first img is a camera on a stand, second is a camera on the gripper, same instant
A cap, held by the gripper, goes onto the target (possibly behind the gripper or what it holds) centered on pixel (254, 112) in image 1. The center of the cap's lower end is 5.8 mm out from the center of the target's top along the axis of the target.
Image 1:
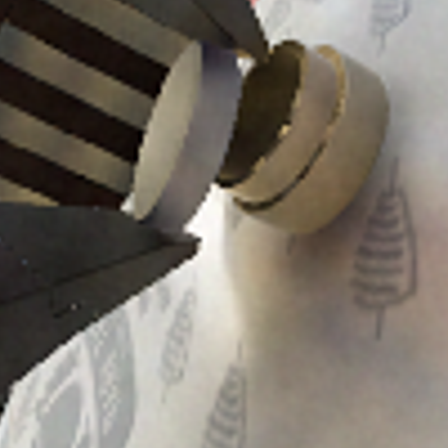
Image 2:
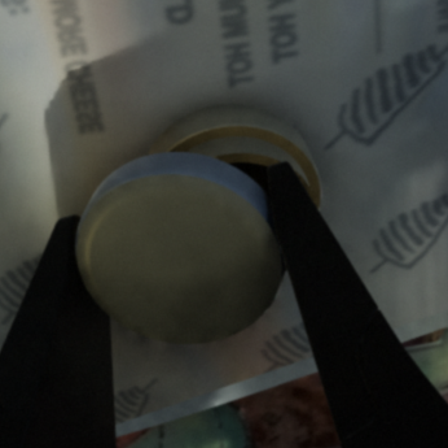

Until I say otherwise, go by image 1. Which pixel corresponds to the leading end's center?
(201, 142)
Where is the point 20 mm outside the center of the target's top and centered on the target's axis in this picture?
(171, 68)
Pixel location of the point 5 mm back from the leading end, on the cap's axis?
(179, 134)
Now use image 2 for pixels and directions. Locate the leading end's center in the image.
(182, 242)
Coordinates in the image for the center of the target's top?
(235, 226)
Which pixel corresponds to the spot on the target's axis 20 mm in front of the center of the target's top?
(248, 290)
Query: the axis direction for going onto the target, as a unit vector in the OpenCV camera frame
[-0.03, -0.57, 0.82]
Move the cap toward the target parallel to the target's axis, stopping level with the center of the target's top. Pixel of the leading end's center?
(181, 225)
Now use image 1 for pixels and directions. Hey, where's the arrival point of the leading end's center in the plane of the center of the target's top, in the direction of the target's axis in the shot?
(224, 153)
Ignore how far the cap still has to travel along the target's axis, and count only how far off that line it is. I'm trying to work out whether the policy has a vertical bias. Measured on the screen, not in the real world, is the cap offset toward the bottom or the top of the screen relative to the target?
Bottom
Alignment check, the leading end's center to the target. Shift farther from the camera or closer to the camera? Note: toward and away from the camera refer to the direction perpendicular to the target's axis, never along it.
closer
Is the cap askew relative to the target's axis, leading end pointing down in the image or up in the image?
up
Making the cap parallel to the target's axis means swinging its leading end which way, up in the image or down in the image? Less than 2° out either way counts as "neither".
down
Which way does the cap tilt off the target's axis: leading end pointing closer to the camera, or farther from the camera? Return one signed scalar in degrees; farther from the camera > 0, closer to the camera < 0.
-5.8
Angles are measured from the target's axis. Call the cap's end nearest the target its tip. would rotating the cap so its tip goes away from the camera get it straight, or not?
yes
